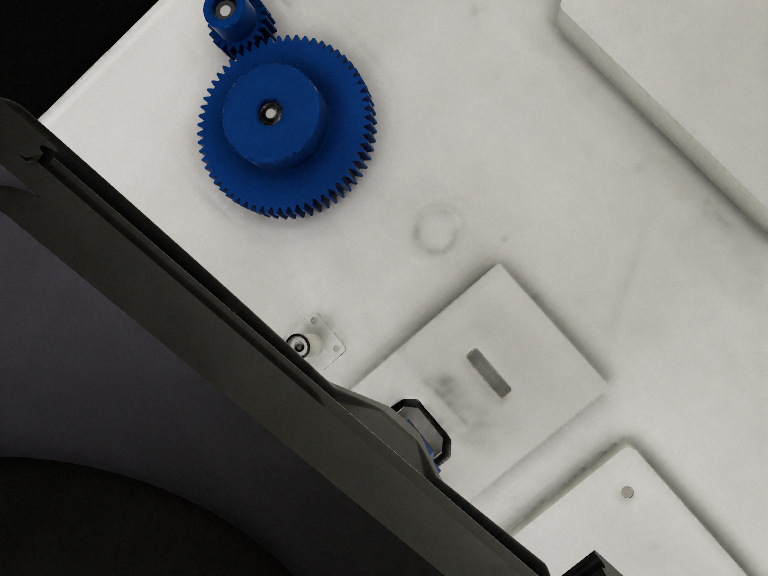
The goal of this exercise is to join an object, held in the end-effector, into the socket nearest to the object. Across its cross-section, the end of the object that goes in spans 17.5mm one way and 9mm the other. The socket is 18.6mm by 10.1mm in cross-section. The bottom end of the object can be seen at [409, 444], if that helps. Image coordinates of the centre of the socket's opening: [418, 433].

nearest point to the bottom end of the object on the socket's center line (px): [407, 443]
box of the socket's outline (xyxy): [388, 407, 442, 463]
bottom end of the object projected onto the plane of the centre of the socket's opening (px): [420, 433]
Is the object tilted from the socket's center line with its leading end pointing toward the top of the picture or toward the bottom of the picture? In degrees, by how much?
4 deg up
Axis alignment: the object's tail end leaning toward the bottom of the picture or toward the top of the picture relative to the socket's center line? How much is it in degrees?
4 deg down
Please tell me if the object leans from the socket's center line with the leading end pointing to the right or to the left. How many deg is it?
5 deg right
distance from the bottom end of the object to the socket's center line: 0.6 mm
